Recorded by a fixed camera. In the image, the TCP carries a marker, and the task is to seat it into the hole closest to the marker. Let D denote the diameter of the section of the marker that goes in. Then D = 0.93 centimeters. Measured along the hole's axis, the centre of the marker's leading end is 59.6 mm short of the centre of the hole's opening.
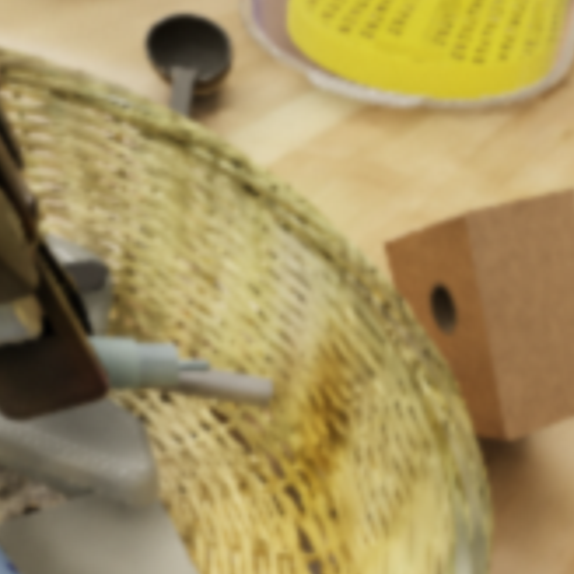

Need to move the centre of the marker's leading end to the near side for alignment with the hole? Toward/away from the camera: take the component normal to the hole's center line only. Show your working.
Leading end at (210, 365), hole at (443, 309)
Gap along the axis ≈ 59.6 mm
Pushed straight in, it lands at (425, 307)
Its miss has a component of 17.1 px to the far side
Scale that way ≈ 1.8 px/mm
Offset = 17.1 / 1.8 = 9.5 mm
Answer: yes

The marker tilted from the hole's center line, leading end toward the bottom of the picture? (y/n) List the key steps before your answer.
Leading end at (210, 365)
20 mm back along its center line: (119, 364)
If it were straight, that would be at (125, 388)
The difference has a component of 25.4 px toward the top of the picture
At about 4.75 px/mm, that's 25.4 / 4.75 = 5.3 mm
Its tail end leans asin(5.3 / 20) = 15° that way, so its leading end points toward the bottom of the picture
Answer: yes

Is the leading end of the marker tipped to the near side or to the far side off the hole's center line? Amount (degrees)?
far side, 3°

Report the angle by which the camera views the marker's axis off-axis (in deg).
77°
